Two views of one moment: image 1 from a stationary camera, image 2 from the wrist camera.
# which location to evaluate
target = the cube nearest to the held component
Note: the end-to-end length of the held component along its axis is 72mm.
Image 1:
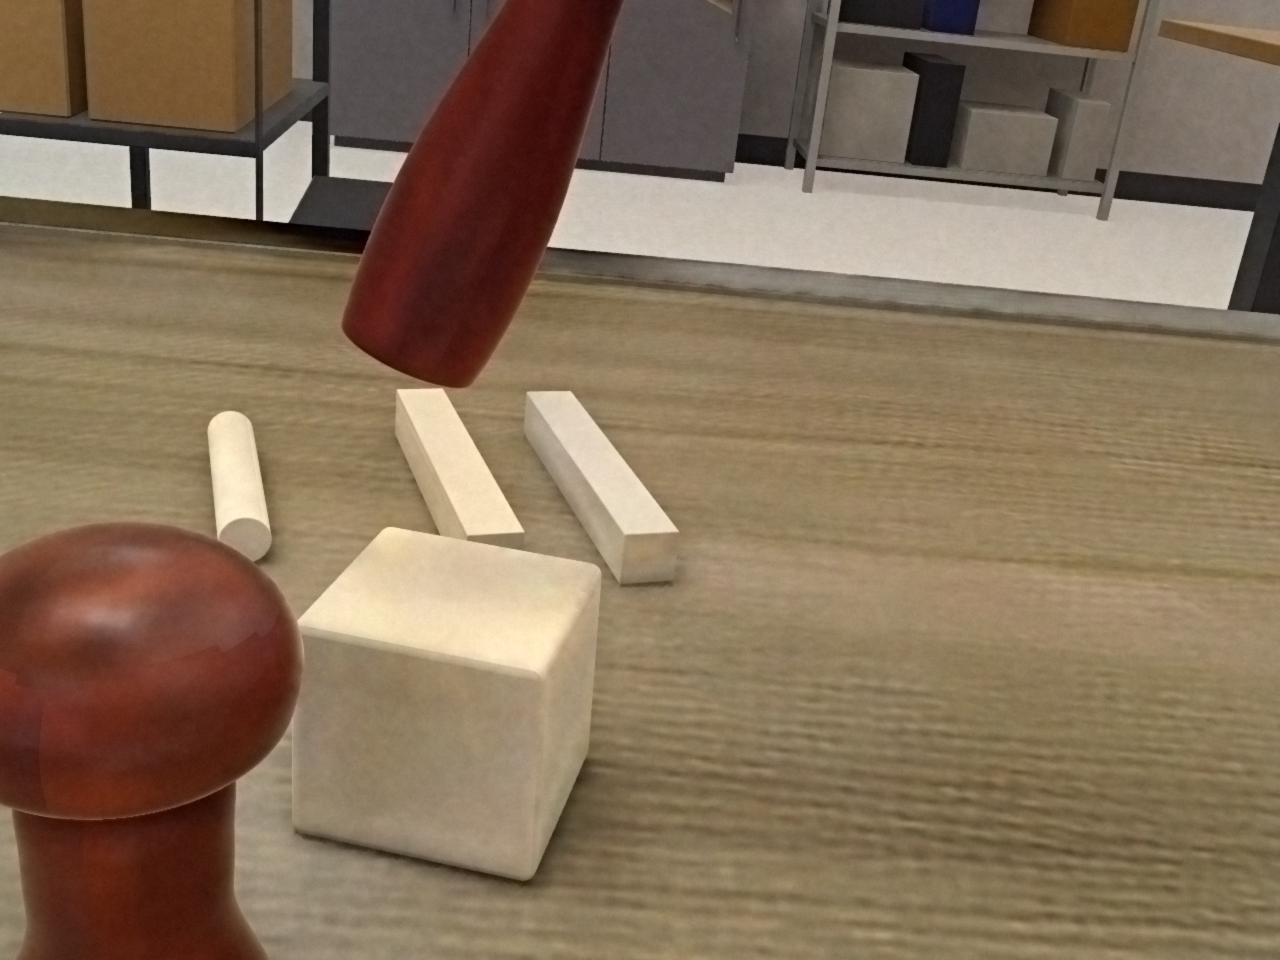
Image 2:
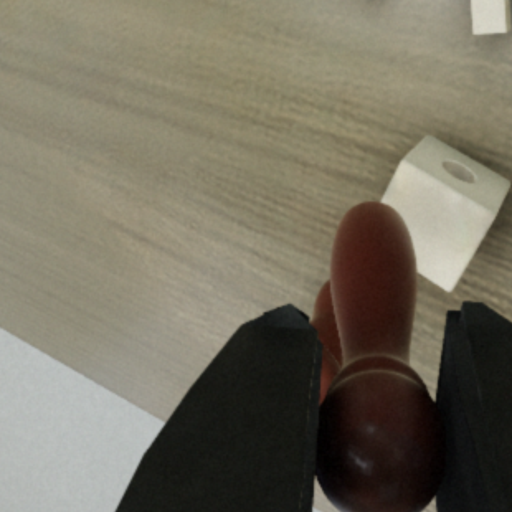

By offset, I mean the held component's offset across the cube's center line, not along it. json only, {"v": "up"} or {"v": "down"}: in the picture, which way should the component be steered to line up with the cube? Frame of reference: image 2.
{"v": "down"}
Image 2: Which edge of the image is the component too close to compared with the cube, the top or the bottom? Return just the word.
top
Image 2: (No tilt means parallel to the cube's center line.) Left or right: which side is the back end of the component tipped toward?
Right
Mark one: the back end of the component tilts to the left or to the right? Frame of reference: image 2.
right
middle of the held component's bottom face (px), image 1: x=406, y=356
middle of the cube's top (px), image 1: x=457, y=589
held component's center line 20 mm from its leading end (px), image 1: x=477, y=201
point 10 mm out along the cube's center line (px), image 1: x=461, y=514
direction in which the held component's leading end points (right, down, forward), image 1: [-0.45, 0.86, 0.26]
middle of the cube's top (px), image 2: x=425, y=227
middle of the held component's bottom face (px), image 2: x=372, y=233
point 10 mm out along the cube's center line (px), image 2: x=415, y=243
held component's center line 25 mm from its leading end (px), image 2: x=374, y=287
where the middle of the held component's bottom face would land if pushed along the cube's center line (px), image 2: x=404, y=194
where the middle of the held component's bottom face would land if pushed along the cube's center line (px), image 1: x=399, y=556
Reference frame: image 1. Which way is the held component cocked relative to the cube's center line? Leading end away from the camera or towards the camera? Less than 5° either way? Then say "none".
none
